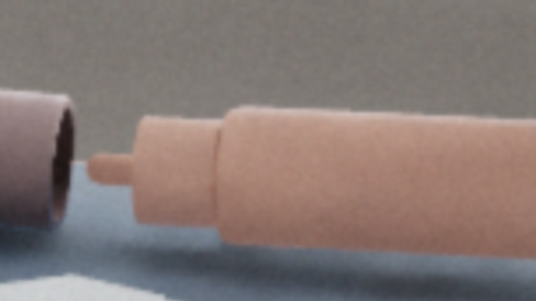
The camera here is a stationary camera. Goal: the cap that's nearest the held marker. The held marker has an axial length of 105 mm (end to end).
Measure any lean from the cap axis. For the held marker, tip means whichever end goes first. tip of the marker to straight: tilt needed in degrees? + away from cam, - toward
-4°

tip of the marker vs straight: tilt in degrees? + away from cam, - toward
+4°

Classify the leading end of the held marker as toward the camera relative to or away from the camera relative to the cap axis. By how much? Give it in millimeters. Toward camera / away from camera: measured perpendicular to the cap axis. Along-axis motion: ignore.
away, 0.1 mm
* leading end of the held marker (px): [85, 168]
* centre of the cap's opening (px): [62, 164]
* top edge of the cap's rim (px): [68, 106]
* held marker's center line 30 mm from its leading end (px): [444, 185]
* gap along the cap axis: 2.0 mm
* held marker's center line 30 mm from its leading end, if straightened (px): [445, 203]
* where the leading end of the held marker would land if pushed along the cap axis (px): [62, 165]
